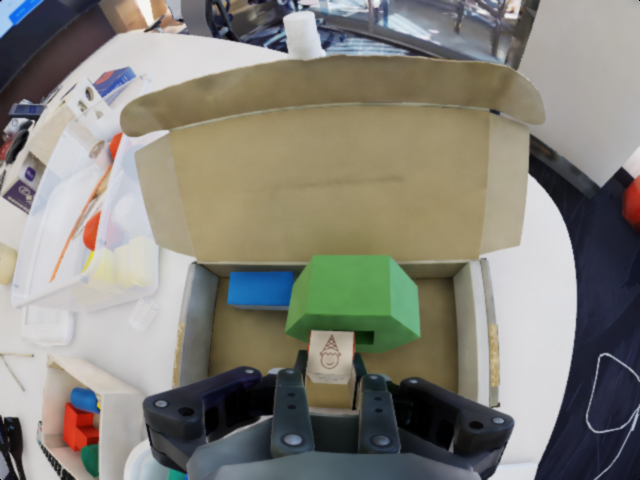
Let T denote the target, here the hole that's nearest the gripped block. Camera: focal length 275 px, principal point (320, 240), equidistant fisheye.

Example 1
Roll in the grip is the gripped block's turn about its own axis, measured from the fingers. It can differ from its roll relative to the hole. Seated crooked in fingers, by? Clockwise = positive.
-9°
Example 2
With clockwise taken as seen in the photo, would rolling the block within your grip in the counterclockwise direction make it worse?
Yes
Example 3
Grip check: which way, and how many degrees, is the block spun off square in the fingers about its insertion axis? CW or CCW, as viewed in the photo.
CCW 9°
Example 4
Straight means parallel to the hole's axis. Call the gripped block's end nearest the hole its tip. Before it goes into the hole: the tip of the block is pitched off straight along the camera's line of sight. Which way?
Away from the lens
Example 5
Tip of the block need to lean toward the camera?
Yes
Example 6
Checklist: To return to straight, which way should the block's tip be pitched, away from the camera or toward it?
The tip should be pitched 4° toward the camera.
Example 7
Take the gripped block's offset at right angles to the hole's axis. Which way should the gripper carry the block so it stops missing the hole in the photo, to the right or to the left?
It should carry it to the right.
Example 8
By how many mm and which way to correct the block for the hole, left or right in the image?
11.2 mm right
